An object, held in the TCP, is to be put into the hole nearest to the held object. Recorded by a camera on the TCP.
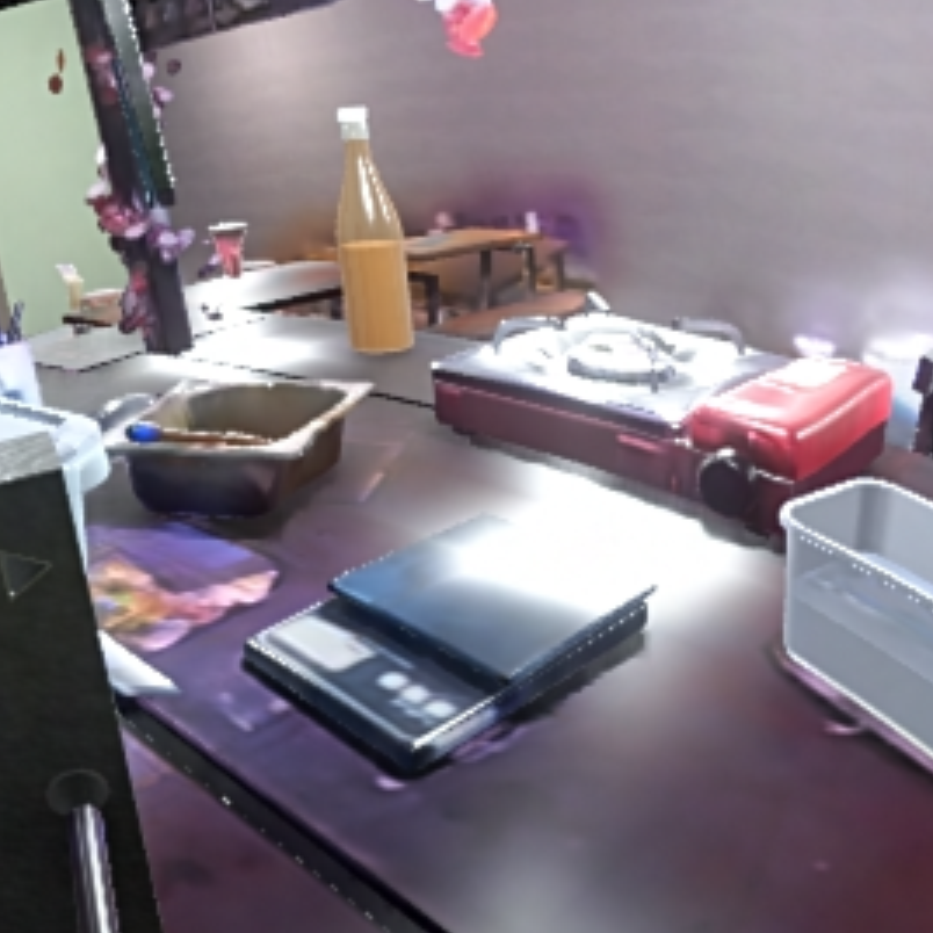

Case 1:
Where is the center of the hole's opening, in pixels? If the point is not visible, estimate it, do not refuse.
(77, 793)
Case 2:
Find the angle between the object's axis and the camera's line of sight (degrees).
43°
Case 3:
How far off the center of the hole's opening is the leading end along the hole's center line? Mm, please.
6.7 mm
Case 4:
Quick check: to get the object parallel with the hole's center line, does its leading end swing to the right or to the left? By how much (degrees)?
Left, 1°
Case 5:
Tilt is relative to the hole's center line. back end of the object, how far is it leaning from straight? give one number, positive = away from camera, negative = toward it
+4°
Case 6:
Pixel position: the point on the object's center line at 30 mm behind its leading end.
(101, 917)
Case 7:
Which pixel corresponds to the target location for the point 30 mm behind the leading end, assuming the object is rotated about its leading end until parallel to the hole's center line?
(102, 910)
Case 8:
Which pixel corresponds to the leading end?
(83, 818)
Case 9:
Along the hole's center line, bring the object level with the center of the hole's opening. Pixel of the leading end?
(80, 800)
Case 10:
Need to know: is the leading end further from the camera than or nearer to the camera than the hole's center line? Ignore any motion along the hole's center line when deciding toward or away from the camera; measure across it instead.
Further
